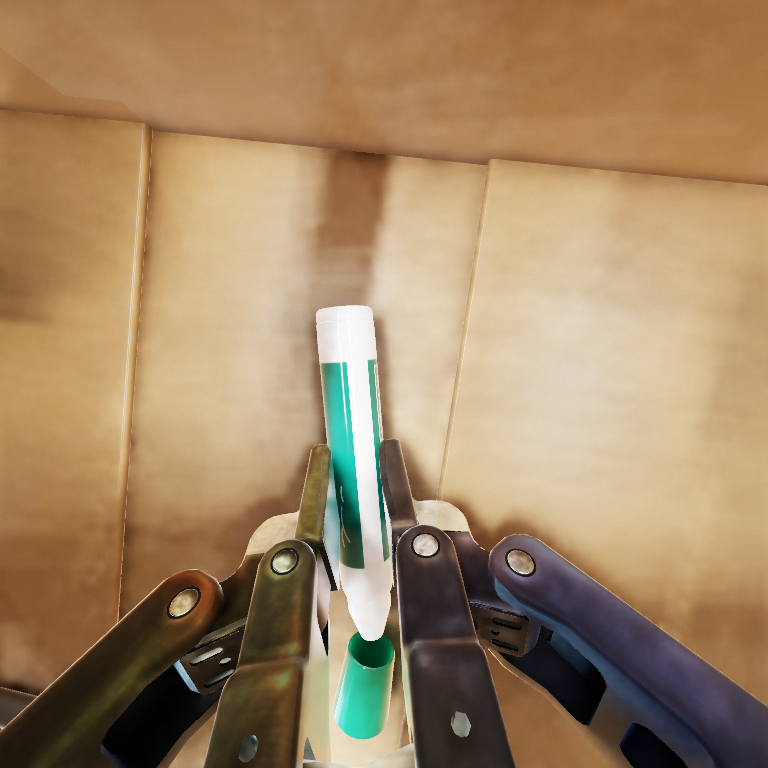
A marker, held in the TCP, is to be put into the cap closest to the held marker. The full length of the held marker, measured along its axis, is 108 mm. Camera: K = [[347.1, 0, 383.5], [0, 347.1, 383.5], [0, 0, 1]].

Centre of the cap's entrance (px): (371, 648)
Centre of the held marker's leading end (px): (372, 631)
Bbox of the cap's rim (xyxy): [349, 630, 392, 667]
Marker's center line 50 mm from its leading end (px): (359, 490)
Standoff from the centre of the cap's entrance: 4.8 mm
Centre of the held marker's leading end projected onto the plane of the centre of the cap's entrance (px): (369, 644)
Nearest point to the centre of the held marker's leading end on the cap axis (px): (373, 635)
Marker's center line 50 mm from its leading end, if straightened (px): (395, 490)

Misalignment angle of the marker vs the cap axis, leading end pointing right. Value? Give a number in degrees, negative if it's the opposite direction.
13.6

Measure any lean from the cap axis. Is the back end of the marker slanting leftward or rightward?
It slants leftward.

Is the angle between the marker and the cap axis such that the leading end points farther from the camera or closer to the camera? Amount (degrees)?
Farther, 2.1°

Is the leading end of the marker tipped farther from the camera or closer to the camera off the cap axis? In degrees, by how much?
Farther, 2.1°
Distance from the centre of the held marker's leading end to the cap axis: 1.7 mm
